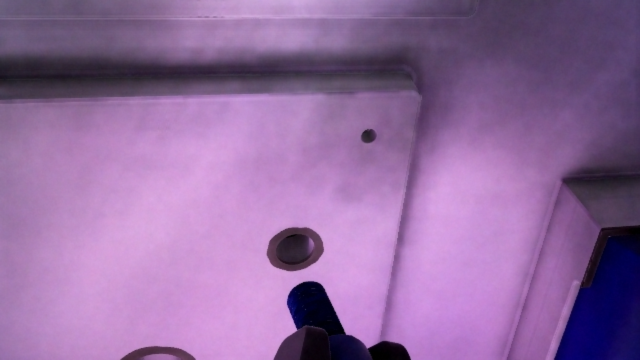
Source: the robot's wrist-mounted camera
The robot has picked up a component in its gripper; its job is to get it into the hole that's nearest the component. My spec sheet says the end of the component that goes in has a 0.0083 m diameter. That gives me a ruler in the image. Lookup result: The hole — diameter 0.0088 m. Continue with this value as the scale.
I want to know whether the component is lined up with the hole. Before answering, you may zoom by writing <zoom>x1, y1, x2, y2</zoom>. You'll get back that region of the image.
<zoom>190, 150, 370, 330</zoom>
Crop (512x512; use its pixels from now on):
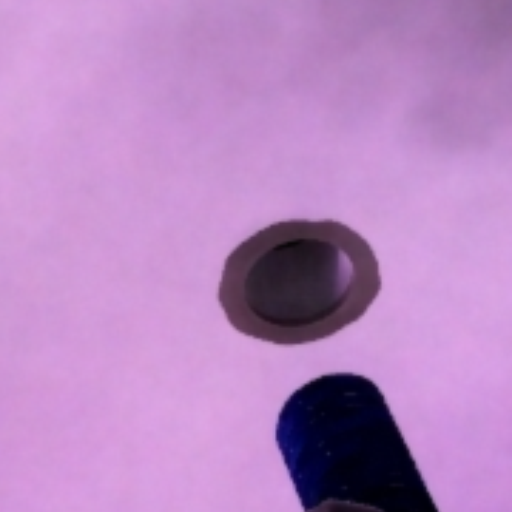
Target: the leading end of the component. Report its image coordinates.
[329, 416]
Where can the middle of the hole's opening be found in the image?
[299, 283]
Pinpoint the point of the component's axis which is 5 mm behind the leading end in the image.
[346, 458]
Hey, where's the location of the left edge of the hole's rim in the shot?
[244, 299]
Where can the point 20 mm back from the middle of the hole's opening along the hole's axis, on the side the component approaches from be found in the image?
[349, 460]
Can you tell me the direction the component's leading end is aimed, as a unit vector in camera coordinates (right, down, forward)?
[-0.25, -0.44, 0.86]
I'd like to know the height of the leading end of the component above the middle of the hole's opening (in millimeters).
19.2 mm
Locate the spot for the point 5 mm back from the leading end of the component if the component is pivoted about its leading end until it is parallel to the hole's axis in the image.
[343, 466]
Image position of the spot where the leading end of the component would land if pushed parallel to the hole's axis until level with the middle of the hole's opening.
[282, 248]
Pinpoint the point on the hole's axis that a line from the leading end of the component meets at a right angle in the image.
[347, 452]
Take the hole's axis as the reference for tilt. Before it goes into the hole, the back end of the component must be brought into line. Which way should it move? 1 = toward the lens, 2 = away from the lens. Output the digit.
2
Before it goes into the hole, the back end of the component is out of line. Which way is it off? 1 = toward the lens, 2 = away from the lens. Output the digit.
1
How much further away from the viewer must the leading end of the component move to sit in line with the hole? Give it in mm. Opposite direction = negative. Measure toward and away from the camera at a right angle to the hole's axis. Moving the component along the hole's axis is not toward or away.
3.9
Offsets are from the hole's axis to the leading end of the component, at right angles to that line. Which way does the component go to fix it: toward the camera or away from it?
Away from the camera, 3.9 mm.
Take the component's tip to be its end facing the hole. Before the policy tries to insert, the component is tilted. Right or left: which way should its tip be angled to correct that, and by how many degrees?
Right, 4 degrees
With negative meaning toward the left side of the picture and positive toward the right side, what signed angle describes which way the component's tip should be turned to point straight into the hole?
+4°
